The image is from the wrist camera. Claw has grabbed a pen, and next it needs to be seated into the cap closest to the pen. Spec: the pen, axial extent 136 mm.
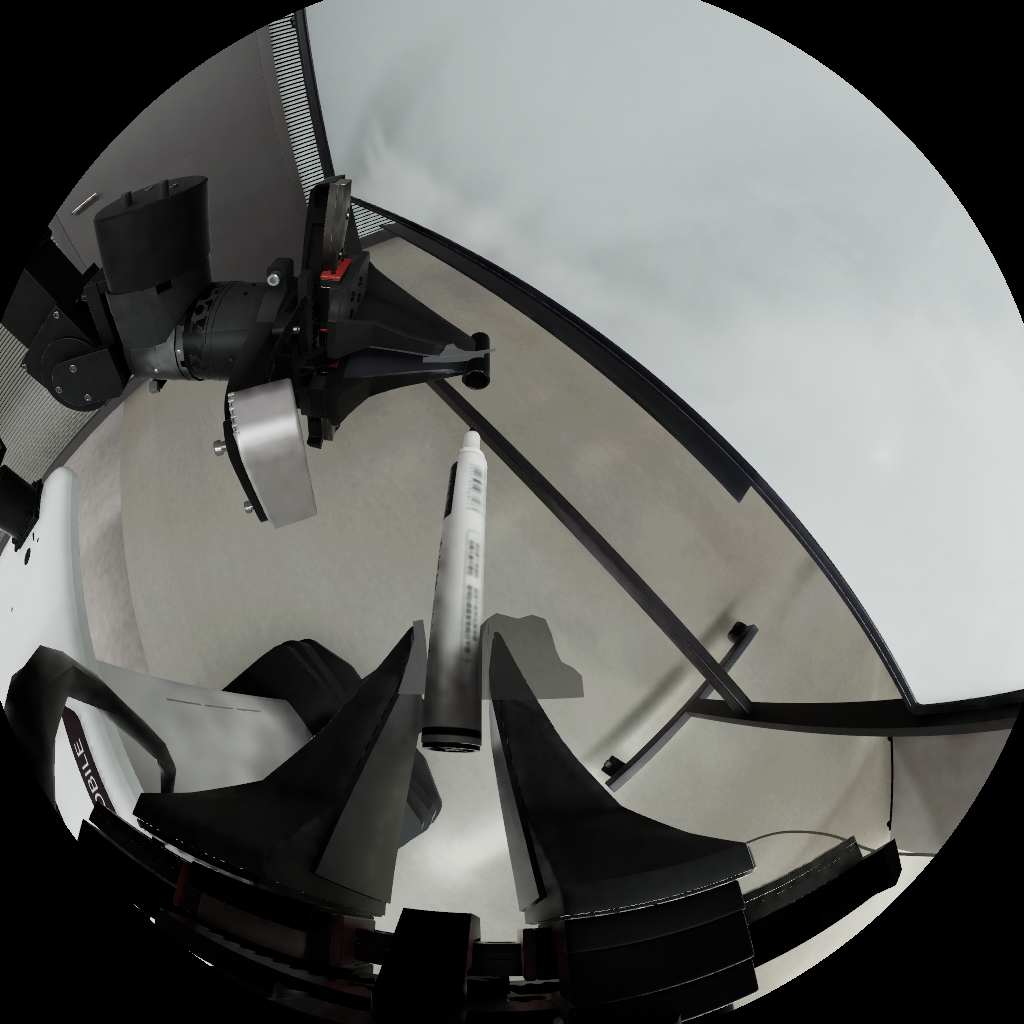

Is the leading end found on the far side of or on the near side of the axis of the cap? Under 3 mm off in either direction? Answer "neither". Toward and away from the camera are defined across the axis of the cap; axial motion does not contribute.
neither
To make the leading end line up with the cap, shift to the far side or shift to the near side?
near side
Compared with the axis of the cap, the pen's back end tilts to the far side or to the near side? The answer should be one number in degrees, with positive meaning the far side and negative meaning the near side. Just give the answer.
-14.3
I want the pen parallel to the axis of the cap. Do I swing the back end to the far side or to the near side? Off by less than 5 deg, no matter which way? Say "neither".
far side
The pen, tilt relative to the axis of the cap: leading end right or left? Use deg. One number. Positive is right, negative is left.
+1.2
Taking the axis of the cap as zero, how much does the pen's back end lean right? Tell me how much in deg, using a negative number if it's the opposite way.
-1.2
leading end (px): x=473, y=427
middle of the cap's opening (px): x=476, y=380
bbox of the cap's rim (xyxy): [465, 372, 487, 388]
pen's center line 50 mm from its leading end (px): x=465, y=504
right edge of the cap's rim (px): x=487, y=381
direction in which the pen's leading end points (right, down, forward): [-0.02, -0.74, 0.67]
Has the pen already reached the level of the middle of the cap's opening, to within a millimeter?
no
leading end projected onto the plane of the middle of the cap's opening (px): x=476, y=382
